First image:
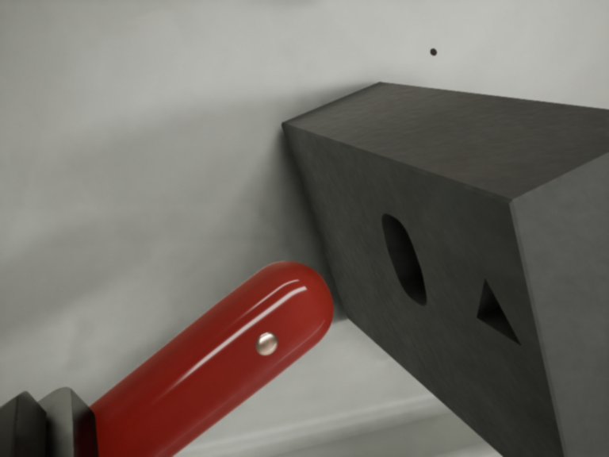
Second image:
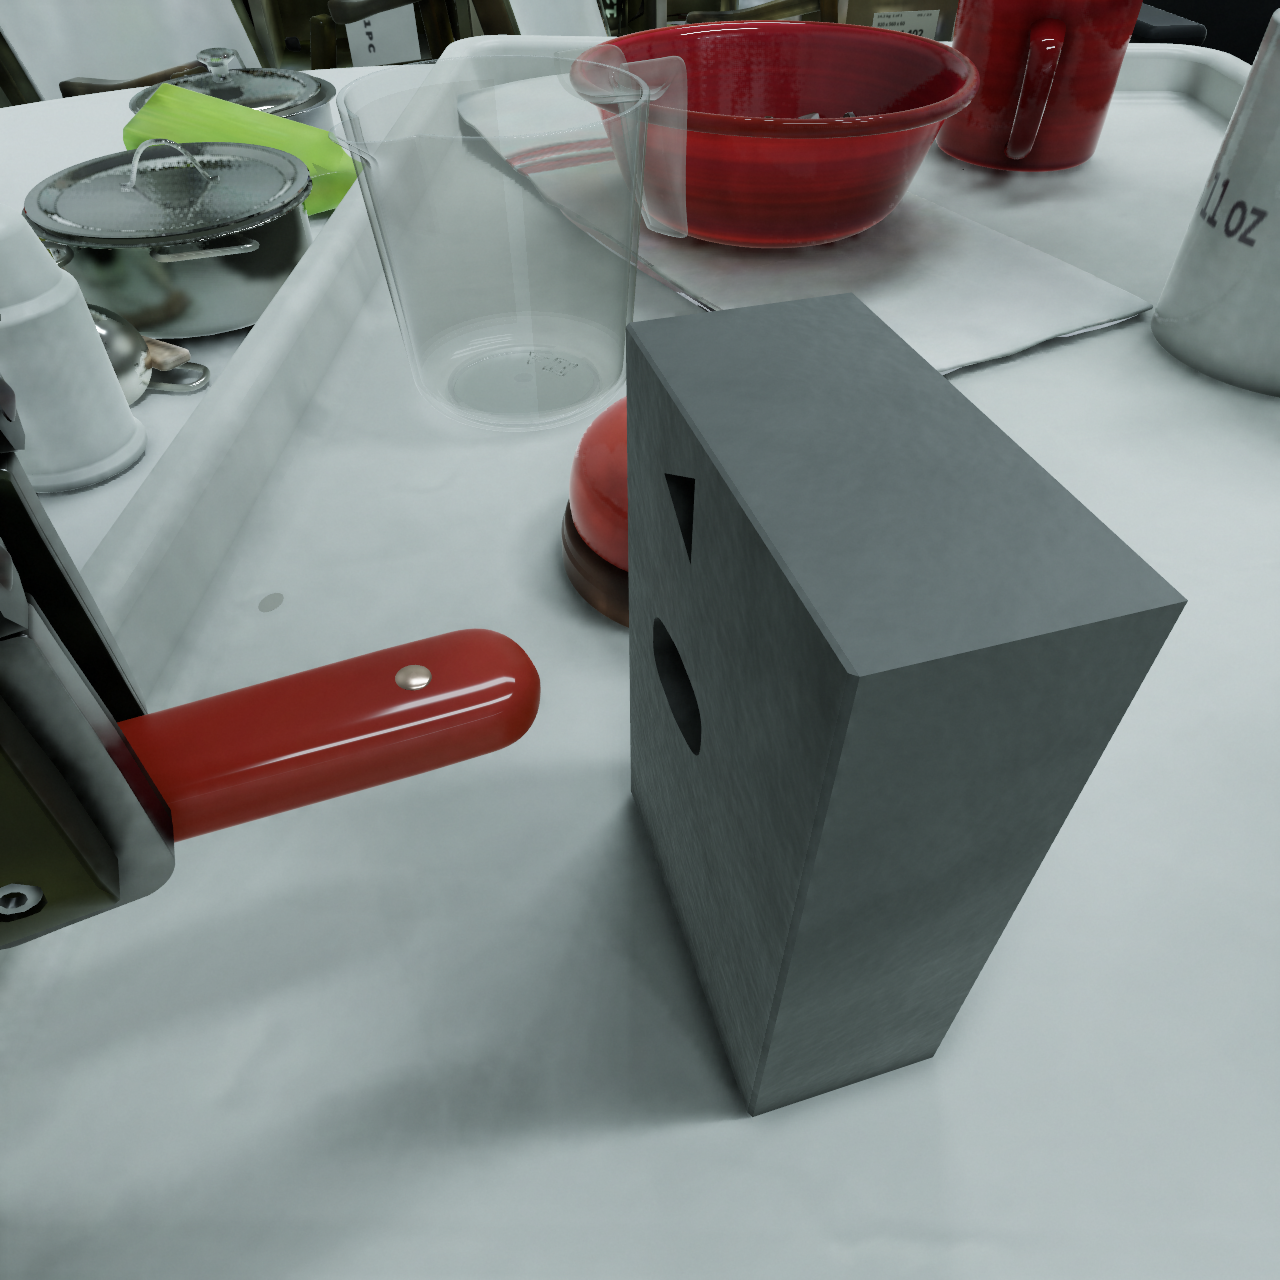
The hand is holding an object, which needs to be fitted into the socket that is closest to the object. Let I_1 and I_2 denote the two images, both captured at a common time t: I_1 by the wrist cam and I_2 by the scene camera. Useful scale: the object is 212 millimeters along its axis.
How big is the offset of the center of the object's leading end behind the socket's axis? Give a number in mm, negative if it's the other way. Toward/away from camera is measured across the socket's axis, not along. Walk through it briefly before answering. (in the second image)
The second image: leading end at [535, 673], socket at [675, 684]
The first image: leading end at [323, 280], socket at [403, 260]
Let g be the gap along the axis, d the offset away from the second image's camera, and s the offset downward in the second image
s ≈ -5.8 mm
In the second image it looks 18.7 mm out along the axis: 0.97 g + 0.23 d + 0.01 s = 18.7
In the first image it looks -3.5 mm across the axis (down is positive): -0.95 d + 0.32 s = -3.5
Solving: g = 18.9 mm, d = 1.7 mm
Answer: 1.7

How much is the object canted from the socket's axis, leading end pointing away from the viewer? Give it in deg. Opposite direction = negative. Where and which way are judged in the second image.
11
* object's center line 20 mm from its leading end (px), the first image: [242, 343]
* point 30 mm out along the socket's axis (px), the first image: [277, 322]
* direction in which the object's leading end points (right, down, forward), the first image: [0.77, -0.58, 0.26]
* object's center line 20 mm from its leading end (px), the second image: [392, 712]
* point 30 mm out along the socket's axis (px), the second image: [464, 732]
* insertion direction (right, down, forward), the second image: [0.96, -0.20, 0.21]
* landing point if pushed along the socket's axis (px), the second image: [664, 645]
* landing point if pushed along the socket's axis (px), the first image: [403, 241]
